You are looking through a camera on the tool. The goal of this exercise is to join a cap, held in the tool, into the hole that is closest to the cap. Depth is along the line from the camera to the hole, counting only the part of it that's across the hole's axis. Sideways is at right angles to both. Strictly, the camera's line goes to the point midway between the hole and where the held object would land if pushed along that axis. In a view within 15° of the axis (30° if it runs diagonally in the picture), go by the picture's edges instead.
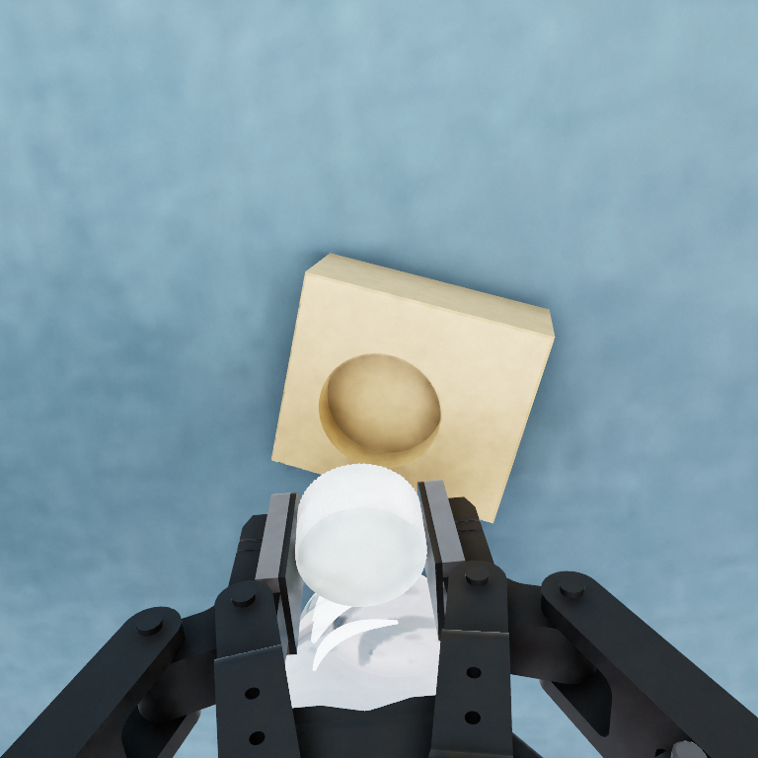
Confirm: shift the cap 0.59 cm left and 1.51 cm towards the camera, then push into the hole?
No. Tilt the cap's rear end 14 degrees left, pivoting on its leading end. Then make that move, and guide it straight in.
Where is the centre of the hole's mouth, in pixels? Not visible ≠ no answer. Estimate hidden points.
x=378, y=412
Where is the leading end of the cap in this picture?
x=359, y=514
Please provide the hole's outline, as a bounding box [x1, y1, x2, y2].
[319, 353, 440, 468]
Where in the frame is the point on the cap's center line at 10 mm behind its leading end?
x=360, y=539
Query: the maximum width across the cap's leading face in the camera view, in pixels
124 px
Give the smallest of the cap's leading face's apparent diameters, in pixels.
100 px
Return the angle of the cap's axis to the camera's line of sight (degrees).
38 degrees
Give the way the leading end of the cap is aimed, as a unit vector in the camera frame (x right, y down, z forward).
[-0.05, -0.45, 0.89]
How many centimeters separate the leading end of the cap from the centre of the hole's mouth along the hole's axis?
3.13 cm
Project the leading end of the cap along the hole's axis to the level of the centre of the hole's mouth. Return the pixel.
x=379, y=461
